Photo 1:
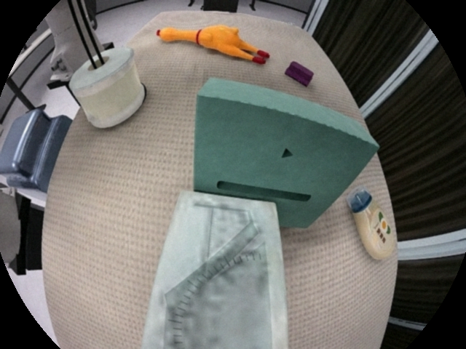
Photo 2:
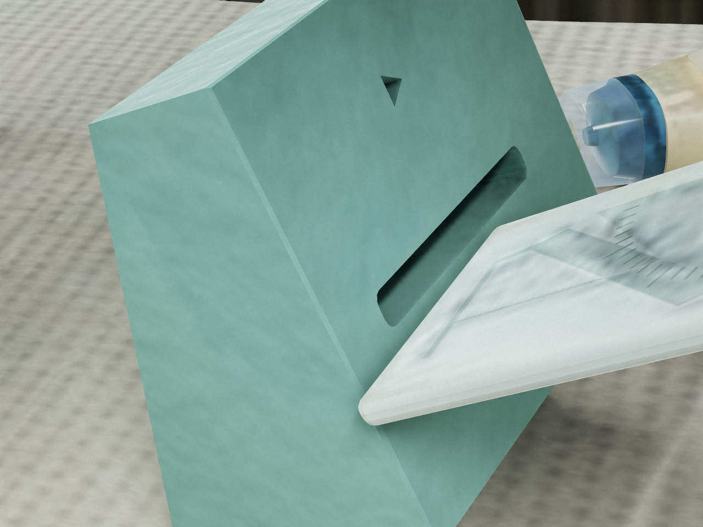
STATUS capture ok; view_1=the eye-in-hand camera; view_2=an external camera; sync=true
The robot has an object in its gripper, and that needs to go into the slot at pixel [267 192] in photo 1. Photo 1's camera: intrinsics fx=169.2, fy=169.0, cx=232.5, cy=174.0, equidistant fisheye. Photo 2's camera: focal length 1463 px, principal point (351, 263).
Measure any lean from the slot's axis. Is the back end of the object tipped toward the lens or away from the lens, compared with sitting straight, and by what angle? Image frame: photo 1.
Toward the lens, 6°
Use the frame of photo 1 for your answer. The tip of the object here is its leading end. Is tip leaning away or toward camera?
away
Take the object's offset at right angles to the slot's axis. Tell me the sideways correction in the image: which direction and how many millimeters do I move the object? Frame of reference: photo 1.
Right, 31.2 mm
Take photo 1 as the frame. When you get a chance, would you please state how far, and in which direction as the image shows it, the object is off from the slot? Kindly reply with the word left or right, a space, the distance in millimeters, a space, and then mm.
left 31.2 mm
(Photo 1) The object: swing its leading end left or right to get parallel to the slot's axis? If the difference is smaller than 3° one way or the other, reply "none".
none
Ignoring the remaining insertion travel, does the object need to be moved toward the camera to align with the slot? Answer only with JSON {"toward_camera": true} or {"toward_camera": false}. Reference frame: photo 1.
{"toward_camera": true}
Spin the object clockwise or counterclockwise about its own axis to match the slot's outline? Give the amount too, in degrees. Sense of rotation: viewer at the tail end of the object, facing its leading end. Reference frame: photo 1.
2° clockwise
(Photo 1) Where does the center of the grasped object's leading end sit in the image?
(228, 198)
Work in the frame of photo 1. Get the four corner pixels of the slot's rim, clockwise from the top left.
(217, 180), (312, 195), (307, 201), (216, 188)
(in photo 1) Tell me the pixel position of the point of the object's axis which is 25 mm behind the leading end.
(226, 223)
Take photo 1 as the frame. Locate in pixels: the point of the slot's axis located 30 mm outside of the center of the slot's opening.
(269, 225)
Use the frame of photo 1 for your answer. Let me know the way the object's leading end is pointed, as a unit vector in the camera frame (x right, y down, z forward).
[0.06, -0.64, 0.77]
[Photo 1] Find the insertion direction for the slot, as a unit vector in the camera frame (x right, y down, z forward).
[0.06, -0.72, 0.69]
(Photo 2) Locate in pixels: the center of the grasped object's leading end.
(434, 320)
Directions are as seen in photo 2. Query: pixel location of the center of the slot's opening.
(457, 230)
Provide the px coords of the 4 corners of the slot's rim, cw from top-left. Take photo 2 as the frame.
(515, 142), (529, 174), (390, 331), (373, 296)
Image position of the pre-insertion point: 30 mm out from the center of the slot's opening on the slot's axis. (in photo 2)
(557, 210)
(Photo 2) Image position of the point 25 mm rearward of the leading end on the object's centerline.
(515, 298)
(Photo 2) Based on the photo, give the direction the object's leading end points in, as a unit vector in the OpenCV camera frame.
[-0.71, 0.23, 0.67]
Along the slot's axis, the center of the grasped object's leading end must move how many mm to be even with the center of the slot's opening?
4.4 mm
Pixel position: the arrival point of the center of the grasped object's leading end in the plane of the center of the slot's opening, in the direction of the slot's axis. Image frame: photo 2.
(420, 322)
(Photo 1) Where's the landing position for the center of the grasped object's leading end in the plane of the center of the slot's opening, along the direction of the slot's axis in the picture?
(229, 193)
